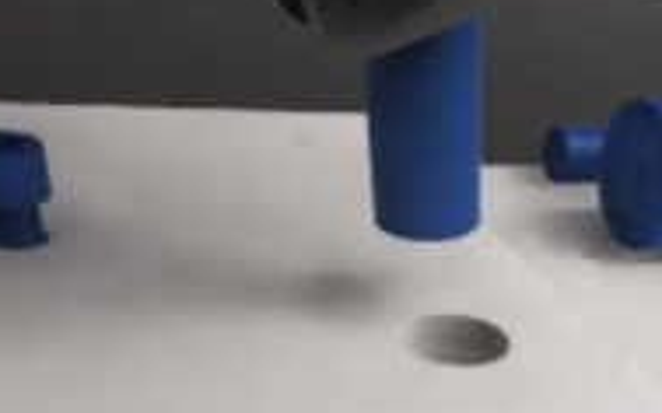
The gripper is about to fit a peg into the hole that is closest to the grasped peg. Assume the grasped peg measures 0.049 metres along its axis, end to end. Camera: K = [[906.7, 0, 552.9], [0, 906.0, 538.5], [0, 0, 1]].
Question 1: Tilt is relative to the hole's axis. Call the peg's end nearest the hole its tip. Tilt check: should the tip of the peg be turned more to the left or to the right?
left

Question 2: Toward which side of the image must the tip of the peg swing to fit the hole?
Left

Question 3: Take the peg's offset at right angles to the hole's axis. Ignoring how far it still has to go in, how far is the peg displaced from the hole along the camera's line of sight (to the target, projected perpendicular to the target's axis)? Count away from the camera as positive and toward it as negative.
+10 mm

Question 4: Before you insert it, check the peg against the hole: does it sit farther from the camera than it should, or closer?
Farther
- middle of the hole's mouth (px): [454, 337]
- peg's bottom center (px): [427, 223]
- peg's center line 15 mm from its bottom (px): [424, 119]
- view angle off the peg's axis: 71°
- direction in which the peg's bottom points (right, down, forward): [-0.05, 0.79, 0.62]

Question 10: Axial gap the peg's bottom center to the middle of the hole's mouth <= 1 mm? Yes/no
no
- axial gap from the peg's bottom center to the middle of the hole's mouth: 14 mm
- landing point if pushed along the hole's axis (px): [422, 307]
